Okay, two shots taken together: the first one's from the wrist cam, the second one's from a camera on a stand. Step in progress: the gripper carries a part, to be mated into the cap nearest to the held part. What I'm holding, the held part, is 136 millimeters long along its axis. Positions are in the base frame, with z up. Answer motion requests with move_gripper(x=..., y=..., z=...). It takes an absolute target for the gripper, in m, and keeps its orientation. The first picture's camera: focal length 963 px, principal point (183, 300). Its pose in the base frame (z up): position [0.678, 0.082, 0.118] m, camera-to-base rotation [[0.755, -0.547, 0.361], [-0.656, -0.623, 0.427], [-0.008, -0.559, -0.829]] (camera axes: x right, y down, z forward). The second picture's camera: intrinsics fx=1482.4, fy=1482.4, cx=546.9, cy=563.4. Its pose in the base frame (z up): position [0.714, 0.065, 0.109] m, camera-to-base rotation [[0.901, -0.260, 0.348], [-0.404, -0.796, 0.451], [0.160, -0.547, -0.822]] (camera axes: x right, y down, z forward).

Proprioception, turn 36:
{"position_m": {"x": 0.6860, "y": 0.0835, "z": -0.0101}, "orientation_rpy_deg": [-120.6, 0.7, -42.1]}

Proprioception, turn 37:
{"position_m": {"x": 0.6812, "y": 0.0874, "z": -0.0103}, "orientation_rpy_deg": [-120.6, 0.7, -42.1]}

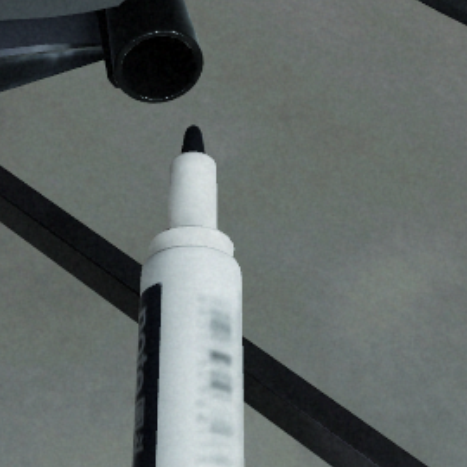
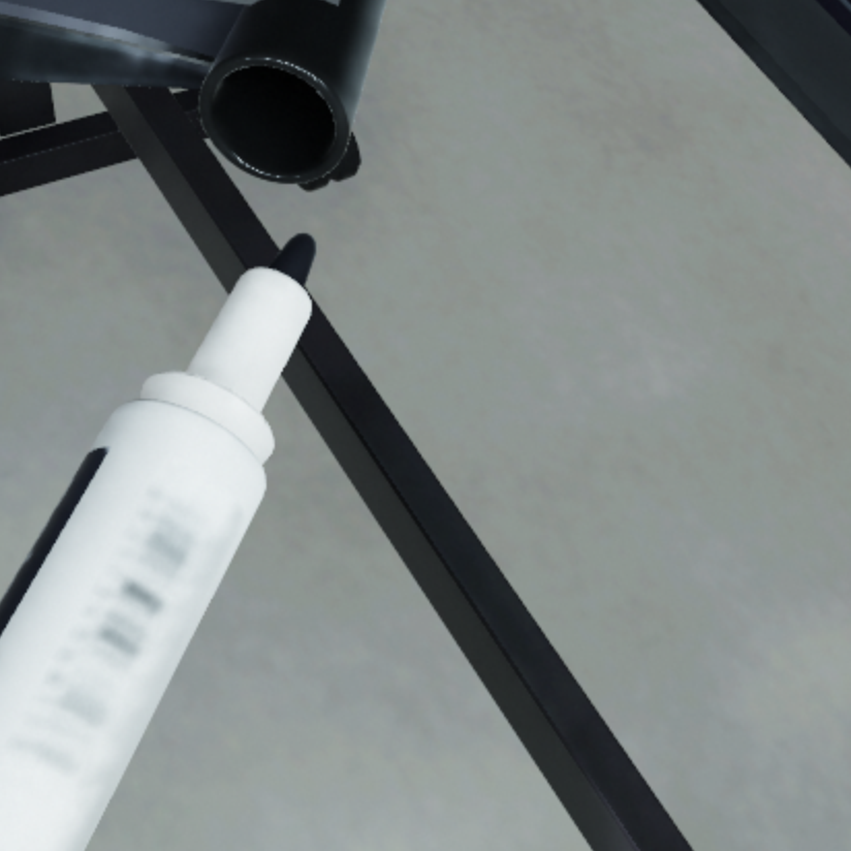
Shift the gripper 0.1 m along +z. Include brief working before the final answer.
Now at {"x": 0.6812, "y": 0.0874, "z": -0.0103}
Move by {"x": 0.0000, "y": 0.0000, "z": 0.1000}
x: 0.6812 + 0.0000 = 0.6812
y: 0.0874 + 0.0000 = 0.0874
z: -0.0103 + 0.1000 = 0.0897
Answer: move_gripper(x=0.6812, y=0.0874, z=0.0897)
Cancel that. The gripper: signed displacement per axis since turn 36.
{"x": -0.0048, "y": 0.0039, "z": -0.0002}
